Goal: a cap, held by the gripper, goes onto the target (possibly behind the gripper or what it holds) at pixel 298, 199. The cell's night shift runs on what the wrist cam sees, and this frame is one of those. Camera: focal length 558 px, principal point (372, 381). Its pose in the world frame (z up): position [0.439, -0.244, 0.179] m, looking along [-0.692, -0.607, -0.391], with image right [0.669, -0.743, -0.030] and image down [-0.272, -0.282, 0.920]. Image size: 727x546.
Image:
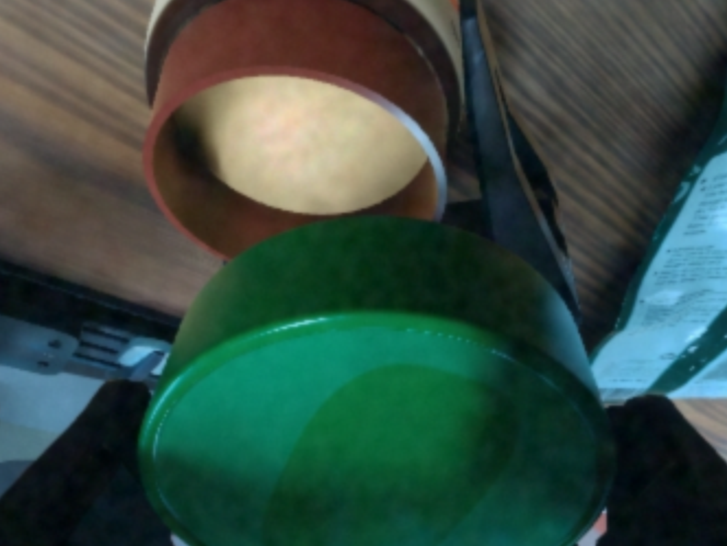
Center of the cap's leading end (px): (377, 399)
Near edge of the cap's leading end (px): (409, 216)
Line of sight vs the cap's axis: 45°
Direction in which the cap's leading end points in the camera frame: [0.02, -0.69, 0.73]
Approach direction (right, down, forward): [0.03, -0.92, 0.39]
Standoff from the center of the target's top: 42.6 mm
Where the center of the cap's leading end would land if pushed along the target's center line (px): (383, 199)
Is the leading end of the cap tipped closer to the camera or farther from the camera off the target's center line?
Farther
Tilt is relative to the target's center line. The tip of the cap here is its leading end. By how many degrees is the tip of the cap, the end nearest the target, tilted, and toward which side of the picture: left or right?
2° to the right
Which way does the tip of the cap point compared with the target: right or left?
Right
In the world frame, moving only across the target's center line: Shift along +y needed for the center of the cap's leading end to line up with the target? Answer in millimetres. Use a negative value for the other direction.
12.2
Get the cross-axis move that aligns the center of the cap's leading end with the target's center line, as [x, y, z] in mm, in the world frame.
[-11.7, 12.2, 0.0]
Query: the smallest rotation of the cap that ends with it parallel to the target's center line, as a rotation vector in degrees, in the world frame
[16, -18, 0]
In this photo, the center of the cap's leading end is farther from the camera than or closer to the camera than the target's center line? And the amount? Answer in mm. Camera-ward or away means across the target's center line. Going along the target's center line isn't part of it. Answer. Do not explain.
Closer, 2.1 mm
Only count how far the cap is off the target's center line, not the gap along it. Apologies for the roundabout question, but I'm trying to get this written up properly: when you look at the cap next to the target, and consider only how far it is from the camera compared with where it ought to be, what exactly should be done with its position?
Move it farther from the camera
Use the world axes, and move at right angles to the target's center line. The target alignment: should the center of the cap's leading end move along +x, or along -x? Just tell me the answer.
-x
